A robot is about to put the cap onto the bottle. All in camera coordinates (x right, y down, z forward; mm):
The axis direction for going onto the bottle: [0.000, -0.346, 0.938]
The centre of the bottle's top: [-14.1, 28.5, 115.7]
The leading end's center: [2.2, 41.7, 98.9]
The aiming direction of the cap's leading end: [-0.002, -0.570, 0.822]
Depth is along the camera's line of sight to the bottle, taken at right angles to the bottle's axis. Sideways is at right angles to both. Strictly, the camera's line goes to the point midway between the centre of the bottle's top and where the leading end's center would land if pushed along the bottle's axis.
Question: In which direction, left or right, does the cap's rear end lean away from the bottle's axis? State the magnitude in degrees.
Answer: right, 1.3°
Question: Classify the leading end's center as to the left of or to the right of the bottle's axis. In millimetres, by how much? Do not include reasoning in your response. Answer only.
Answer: right, 16.8 mm
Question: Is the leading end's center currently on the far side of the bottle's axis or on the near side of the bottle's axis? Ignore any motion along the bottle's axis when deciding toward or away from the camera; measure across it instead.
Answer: far side
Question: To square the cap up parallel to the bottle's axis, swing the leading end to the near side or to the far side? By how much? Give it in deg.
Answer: far side, 14.4°
